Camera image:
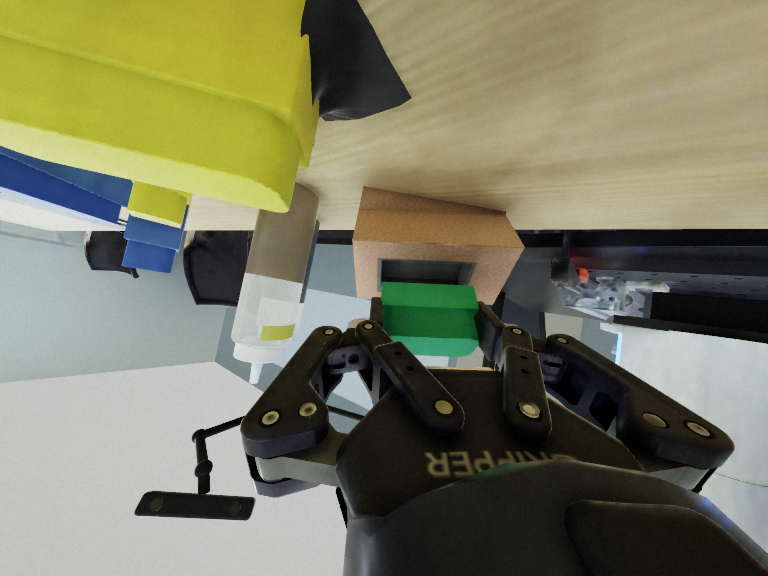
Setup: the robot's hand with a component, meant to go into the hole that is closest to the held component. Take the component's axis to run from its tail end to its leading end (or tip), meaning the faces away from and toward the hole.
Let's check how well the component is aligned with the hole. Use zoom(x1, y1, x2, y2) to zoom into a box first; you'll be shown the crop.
zoom(330, 200, 500, 370)
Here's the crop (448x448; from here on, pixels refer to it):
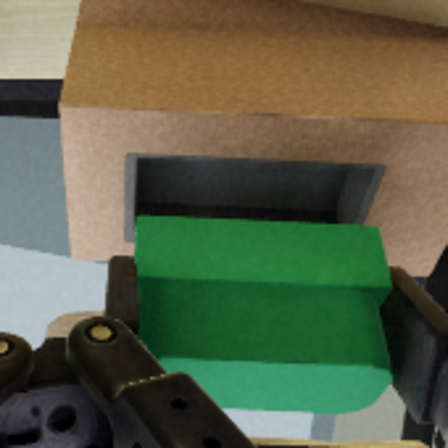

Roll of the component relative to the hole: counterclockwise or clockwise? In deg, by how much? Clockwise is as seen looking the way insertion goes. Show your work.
Across its leading end, its midline runs from (134, 250) to (361, 260)
Matched to the hole, that would run from (134, 251) to (362, 260)
So it's rolled about 0°
=> 0°

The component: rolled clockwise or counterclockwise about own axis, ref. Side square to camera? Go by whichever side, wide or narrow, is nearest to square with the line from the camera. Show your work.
Across its leading end, its midline runs from (134, 250) to (361, 260)
Square to the camera, that would run from (136, 264) to (366, 246)
So it's rolled about 12° clockwise
=> clockwise

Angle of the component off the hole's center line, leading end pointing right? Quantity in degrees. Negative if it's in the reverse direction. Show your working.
Leading end at (248, 255)
30 mm back along its center line: (257, 354)
If it were straight, that would be at (257, 347)
The difference has a component of 1.4 px left
At about 4.12 px/mm, that's 1.4 / 4.12 = 0.3 mm
Its tail end leans asin(0.3 / 30) = 1° that way, so its leading end points right
=> 1

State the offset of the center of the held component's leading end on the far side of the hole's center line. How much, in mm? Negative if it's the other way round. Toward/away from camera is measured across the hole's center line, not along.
4.2

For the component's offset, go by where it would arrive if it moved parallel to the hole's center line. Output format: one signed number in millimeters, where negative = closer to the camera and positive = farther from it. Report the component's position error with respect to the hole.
4.2

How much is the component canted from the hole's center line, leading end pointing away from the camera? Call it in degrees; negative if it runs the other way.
-6

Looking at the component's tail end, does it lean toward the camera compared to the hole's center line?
no

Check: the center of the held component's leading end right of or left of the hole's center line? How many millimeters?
left, 0.9 mm

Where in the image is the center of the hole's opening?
(246, 206)

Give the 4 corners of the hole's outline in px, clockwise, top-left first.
(135, 157), (376, 168), (344, 250), (133, 240)

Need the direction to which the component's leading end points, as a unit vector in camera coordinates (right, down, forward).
[0.03, -0.79, 0.61]

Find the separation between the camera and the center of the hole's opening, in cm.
18.6 cm

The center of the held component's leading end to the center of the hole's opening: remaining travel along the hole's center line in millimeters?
15.0 mm

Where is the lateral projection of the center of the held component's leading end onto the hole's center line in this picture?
(250, 245)

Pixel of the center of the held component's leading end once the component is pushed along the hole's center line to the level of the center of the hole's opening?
(244, 217)

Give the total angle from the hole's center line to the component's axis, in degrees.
6°
